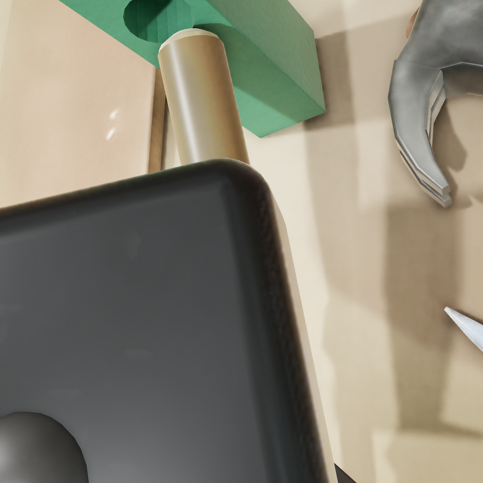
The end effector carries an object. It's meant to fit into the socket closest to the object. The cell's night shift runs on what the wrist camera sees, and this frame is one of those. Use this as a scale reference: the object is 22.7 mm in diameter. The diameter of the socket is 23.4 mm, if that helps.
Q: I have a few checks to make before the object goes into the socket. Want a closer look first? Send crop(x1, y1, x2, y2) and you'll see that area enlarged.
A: crop(70, 0, 310, 240)
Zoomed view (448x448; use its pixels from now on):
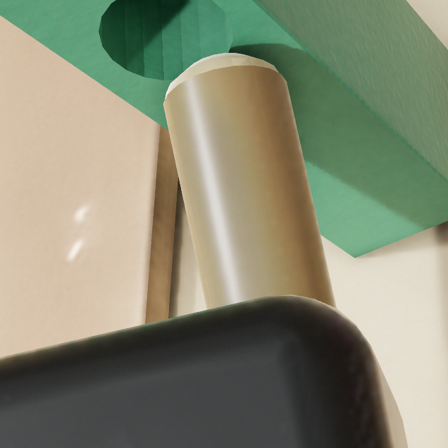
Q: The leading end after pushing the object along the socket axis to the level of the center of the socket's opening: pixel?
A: (218, 54)
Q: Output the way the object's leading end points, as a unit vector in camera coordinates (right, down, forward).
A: [-0.21, -0.97, 0.06]
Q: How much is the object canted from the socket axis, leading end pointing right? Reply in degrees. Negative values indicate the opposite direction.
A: -8.6
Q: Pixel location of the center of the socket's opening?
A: (166, 36)
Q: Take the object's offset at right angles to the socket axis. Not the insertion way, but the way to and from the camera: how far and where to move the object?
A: 5.0 mm closer to the camera
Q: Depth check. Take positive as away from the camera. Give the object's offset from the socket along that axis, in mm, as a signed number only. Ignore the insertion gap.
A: +5.0
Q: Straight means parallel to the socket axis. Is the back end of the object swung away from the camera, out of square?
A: Yes
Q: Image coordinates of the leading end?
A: (219, 68)
